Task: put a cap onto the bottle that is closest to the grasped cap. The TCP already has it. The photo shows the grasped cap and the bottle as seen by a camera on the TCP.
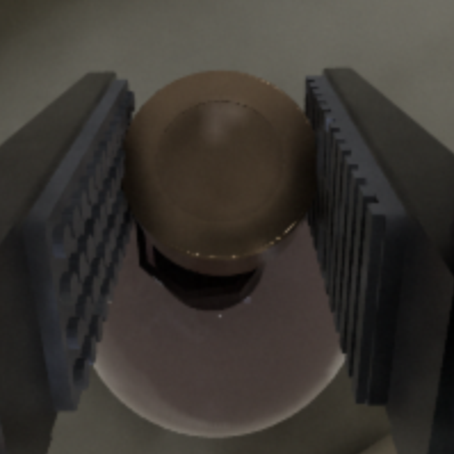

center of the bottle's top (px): (202,230)
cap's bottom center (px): (221,189)
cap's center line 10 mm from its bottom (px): (220,170)
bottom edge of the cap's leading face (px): (221,276)
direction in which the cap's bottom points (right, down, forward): [0.00, 0.24, 0.97]
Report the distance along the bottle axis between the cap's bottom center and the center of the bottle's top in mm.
Can't tell exactly from nearly end-on: probably 0 to 5 mm. A side view would settle it.
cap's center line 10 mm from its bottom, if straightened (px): (219,171)
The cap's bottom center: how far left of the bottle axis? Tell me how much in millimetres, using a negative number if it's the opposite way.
-3
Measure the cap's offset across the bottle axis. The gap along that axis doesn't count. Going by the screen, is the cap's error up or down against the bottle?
The error is up on the screen.
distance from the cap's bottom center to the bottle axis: 7 mm
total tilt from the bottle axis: 1 degree
